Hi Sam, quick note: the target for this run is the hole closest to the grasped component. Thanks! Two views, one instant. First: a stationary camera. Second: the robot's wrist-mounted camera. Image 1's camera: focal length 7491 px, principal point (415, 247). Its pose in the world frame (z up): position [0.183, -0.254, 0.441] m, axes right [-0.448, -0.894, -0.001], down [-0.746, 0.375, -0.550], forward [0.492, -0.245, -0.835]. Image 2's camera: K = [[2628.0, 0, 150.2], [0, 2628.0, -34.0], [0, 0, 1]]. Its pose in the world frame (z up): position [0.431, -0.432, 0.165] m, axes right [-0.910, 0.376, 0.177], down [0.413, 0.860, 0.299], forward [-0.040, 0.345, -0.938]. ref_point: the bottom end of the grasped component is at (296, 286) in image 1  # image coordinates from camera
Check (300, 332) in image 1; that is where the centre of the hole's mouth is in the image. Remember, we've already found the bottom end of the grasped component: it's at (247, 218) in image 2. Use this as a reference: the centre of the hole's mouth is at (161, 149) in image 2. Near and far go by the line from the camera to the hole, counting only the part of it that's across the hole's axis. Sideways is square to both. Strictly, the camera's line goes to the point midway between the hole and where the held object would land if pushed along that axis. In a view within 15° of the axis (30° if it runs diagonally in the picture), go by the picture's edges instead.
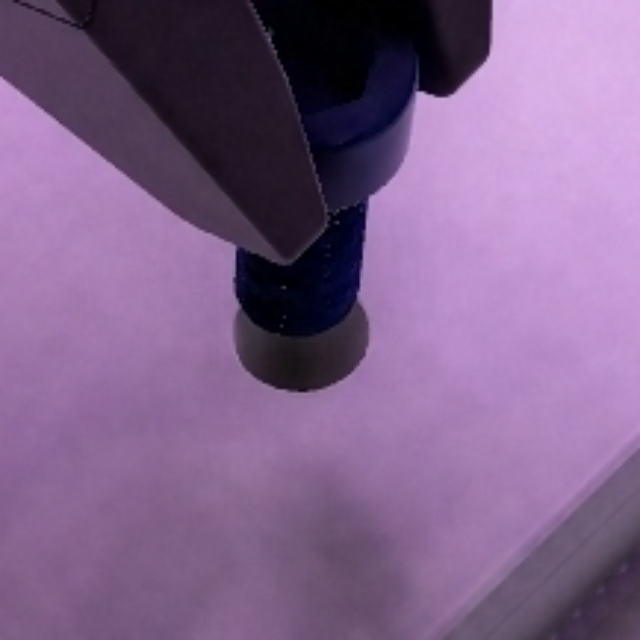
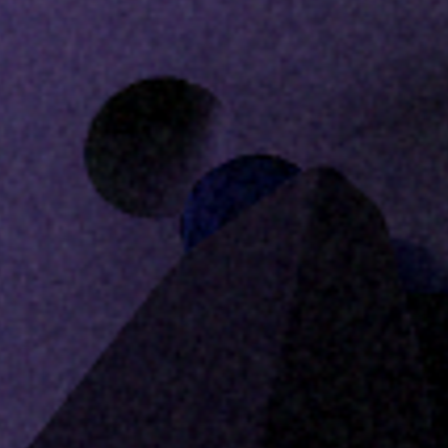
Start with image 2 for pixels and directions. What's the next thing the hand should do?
Swing the grasped component's tail end 5° to the left and 2° away from the viewer, pivoting on its leading end. Move the grasped component 2.6 mm to the left and 1.6 mm toward the viewer. Then push it straight in.
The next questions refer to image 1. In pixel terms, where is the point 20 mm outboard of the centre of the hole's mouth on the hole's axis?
(296, 165)
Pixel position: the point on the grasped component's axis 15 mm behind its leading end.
(310, 170)
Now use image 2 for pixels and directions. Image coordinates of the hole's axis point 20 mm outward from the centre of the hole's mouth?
(229, 286)
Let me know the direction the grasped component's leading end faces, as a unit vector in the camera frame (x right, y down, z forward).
[-0.24, -0.23, 0.94]
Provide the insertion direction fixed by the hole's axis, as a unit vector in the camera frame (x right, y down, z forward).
[-0.18, -0.30, 0.94]
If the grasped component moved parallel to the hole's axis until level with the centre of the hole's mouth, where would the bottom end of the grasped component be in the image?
(211, 151)
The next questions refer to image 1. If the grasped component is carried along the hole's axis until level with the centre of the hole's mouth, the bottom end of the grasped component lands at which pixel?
(298, 371)
